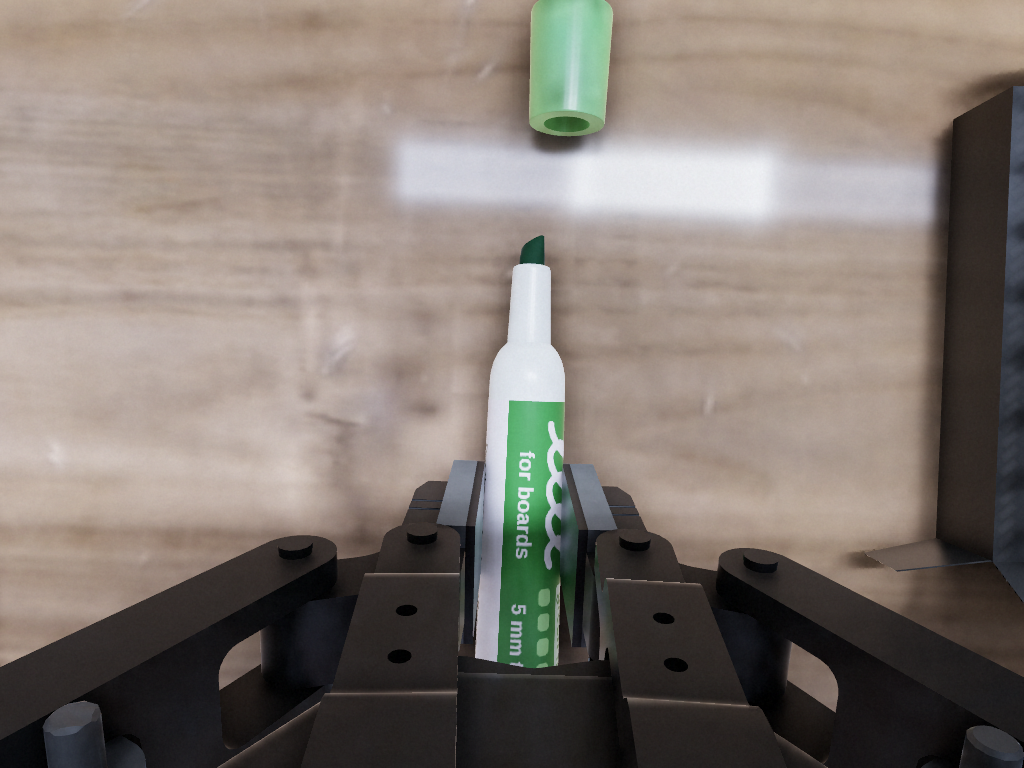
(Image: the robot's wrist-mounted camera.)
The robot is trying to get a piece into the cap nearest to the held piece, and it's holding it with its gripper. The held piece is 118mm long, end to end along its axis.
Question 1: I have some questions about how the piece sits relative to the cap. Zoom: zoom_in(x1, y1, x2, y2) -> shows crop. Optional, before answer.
zoom_in(390, 70, 740, 420)
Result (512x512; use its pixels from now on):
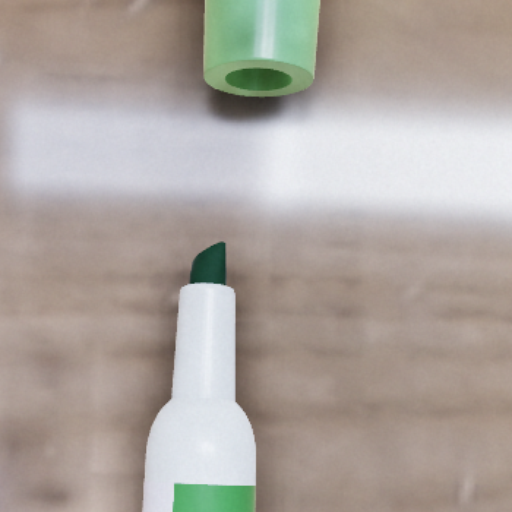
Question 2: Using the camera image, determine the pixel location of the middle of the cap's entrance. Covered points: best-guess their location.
[258, 79]
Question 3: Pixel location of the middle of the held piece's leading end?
[215, 242]
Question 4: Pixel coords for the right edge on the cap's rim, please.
[292, 80]
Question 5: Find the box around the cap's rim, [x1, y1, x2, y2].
[225, 67, 292, 90]
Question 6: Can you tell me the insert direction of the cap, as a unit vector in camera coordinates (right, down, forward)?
[0.05, -1.00, -0.02]
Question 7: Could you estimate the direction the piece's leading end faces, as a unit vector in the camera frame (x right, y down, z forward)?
[0.04, -1.00, 0.01]
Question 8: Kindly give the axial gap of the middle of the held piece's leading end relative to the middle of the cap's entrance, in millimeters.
22.8 mm
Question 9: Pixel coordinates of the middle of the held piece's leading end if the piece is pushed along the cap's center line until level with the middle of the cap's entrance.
[222, 84]
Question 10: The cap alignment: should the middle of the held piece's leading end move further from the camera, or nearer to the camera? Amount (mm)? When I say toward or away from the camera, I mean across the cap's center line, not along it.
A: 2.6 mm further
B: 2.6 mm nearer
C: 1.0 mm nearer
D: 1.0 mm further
B
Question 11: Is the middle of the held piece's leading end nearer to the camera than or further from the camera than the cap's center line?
Further
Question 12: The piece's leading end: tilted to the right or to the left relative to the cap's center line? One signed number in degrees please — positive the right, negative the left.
0
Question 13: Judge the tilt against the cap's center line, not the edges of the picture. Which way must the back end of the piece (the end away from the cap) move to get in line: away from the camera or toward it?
Away from the camera
